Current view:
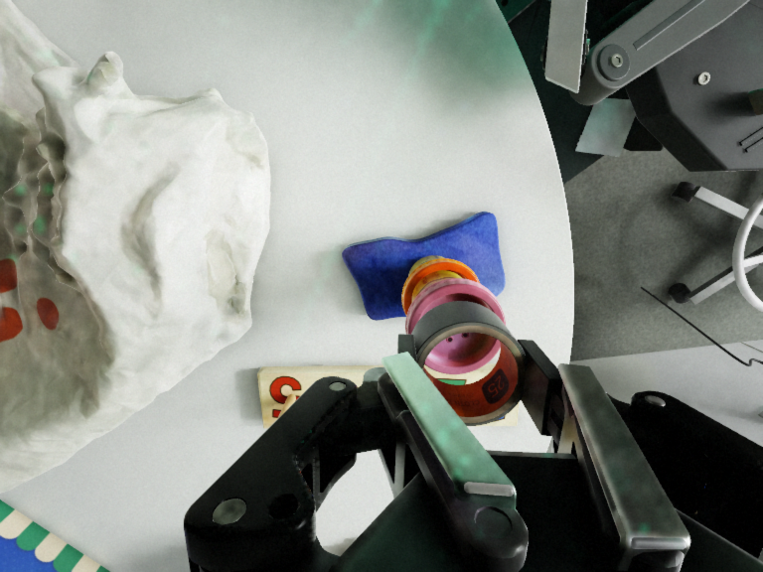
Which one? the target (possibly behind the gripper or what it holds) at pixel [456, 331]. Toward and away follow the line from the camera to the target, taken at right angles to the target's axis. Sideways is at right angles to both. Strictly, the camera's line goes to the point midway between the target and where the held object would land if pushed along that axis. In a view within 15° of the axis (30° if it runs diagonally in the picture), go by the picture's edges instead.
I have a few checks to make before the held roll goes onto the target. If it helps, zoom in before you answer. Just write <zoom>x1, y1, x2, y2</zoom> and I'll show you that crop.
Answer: <zoom>360, 240, 540, 420</zoom>
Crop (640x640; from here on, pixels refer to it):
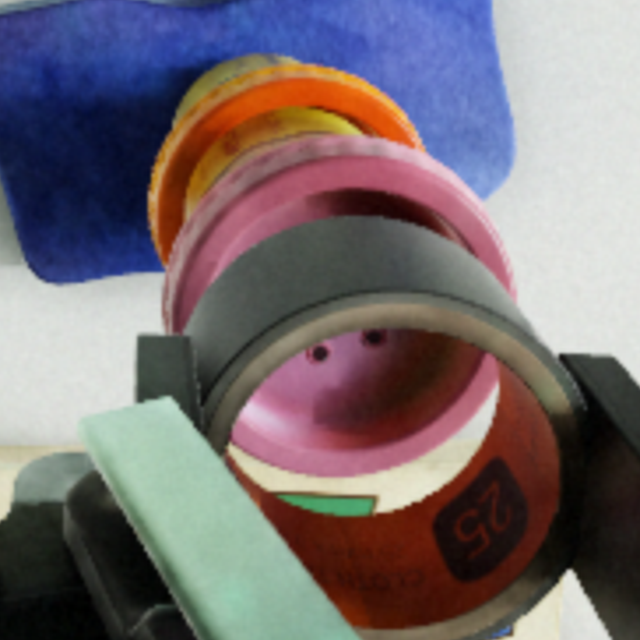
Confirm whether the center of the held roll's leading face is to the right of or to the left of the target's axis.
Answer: Left
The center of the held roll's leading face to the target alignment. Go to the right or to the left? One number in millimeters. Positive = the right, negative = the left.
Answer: 2
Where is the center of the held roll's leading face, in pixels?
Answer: (352, 384)
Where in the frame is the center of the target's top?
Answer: (344, 324)
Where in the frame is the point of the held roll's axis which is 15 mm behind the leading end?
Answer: (373, 437)
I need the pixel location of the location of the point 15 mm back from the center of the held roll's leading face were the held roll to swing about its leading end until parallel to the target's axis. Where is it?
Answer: (376, 438)
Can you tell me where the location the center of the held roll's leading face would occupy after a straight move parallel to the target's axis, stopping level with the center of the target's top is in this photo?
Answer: (329, 331)
